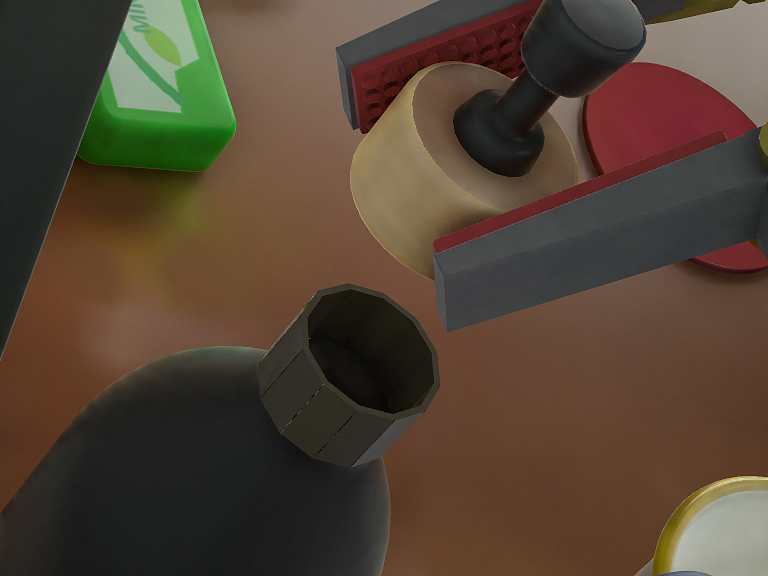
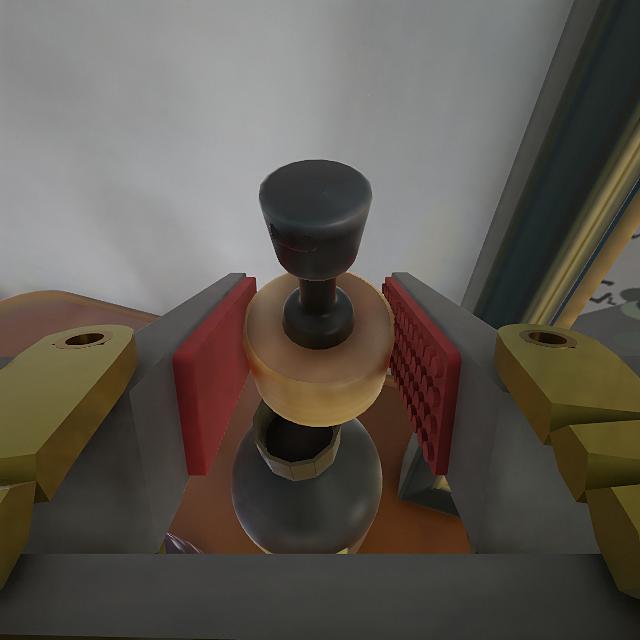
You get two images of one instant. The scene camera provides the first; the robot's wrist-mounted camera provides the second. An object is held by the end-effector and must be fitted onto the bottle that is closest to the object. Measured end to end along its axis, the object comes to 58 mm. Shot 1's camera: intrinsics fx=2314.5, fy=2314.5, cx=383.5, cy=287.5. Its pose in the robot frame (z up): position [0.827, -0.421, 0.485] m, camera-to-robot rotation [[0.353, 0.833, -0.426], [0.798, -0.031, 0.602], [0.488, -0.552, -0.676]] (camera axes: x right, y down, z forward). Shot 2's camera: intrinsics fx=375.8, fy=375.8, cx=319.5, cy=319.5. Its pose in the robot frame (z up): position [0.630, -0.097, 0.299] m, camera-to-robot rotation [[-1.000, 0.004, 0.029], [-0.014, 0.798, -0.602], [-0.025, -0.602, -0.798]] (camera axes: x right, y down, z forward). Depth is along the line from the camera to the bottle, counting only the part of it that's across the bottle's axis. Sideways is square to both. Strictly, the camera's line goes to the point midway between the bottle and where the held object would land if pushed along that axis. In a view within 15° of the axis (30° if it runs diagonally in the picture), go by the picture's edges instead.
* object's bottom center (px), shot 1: (434, 209)
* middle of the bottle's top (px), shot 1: (371, 351)
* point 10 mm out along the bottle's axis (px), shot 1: (396, 323)
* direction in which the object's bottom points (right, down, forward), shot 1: [-0.48, 0.56, 0.67]
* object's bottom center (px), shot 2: (319, 365)
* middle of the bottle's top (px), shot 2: (296, 421)
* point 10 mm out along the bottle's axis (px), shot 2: (293, 409)
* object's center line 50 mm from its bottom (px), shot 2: (316, 225)
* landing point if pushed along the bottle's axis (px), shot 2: (322, 414)
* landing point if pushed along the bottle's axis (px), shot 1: (345, 311)
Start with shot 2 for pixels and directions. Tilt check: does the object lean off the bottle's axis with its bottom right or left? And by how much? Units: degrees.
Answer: left, 1°
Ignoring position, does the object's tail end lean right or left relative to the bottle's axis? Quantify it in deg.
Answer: right, 1°
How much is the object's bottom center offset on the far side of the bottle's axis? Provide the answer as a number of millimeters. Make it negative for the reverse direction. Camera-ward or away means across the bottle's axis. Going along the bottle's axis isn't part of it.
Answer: 1.0
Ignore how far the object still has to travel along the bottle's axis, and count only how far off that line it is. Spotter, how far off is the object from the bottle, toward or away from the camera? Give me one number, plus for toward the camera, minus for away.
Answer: -1.0 mm
